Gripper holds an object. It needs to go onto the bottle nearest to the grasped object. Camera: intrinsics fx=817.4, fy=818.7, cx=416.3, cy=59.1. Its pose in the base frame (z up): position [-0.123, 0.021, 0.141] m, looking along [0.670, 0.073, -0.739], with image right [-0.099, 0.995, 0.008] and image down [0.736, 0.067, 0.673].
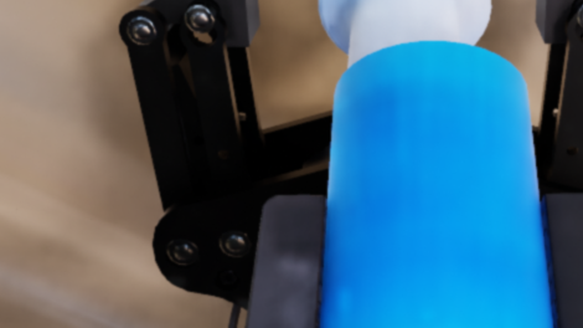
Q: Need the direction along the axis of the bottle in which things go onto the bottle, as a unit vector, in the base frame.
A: [0.00, 0.00, -1.00]

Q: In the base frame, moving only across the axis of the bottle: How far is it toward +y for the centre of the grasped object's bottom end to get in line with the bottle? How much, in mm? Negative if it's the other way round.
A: -3.5

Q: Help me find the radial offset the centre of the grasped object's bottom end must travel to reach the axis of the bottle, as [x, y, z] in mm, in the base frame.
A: [0.6, -3.5, 0.0]

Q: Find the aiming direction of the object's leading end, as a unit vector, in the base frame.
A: [-0.18, -0.02, -0.98]

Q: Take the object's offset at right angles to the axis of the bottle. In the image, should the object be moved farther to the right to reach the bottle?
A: No

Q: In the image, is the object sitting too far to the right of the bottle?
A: Yes

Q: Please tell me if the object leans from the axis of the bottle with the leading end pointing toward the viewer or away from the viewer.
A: toward

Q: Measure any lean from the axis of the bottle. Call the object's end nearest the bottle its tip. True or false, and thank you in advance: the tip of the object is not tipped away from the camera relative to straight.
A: True

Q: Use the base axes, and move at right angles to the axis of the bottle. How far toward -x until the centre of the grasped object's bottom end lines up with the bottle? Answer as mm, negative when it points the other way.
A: -0.6
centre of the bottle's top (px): [404, 87]
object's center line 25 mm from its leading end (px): [434, 279]
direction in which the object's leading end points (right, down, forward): [-0.01, -0.80, 0.61]
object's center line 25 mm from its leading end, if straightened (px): [435, 260]
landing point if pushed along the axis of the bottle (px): [430, 85]
